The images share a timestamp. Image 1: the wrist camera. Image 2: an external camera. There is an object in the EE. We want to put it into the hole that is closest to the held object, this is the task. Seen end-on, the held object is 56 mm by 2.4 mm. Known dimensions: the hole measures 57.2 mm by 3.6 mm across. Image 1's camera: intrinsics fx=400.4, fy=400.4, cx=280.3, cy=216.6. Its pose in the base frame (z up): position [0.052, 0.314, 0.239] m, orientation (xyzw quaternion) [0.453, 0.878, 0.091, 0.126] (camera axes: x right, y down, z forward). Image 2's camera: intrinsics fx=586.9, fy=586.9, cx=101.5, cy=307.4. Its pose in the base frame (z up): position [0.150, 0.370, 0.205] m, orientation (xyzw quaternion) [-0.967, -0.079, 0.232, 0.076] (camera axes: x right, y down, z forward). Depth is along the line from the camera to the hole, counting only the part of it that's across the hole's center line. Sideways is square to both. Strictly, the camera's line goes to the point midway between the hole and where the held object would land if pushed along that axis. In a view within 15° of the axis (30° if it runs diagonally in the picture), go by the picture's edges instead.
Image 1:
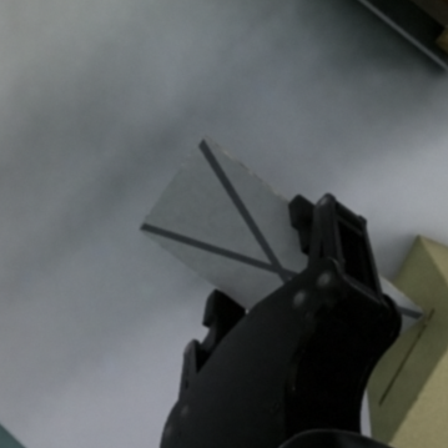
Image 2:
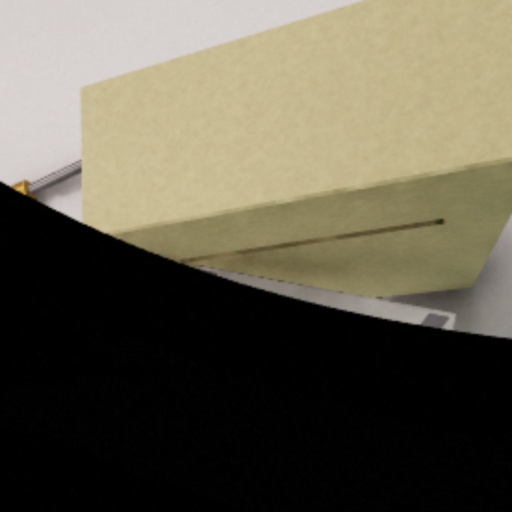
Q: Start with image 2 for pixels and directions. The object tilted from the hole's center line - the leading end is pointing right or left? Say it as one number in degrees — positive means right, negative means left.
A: 18
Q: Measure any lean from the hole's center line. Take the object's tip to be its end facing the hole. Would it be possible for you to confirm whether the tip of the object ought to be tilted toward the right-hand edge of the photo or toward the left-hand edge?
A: It ought to be tilted toward the left-hand edge.
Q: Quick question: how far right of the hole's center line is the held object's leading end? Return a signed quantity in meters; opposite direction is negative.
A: 0.0023
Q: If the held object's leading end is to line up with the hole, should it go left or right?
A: Left
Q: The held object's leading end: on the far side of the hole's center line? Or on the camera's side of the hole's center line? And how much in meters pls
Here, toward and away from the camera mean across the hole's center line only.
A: Far side, 0.0044 m
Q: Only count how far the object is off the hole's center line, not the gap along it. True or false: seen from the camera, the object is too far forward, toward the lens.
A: False
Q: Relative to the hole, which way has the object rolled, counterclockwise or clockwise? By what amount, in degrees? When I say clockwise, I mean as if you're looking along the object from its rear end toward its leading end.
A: Clockwise, 5°
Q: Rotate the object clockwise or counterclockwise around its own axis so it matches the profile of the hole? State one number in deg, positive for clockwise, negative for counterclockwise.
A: -5
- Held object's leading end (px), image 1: x=383, y=348
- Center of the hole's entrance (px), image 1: x=405, y=359
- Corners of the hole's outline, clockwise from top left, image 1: x=433, y=307, x=435, y=311, x=379, y=407, x=378, y=402
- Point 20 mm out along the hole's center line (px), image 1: x=365, y=342
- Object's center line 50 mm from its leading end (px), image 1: x=302, y=286
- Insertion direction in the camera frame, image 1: [0.93, 0.38, -0.03]
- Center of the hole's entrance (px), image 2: x=301, y=243
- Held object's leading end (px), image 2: x=316, y=288
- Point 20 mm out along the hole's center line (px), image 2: x=310, y=330
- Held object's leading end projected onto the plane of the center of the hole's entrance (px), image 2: x=312, y=247
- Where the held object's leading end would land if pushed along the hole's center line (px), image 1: x=402, y=356
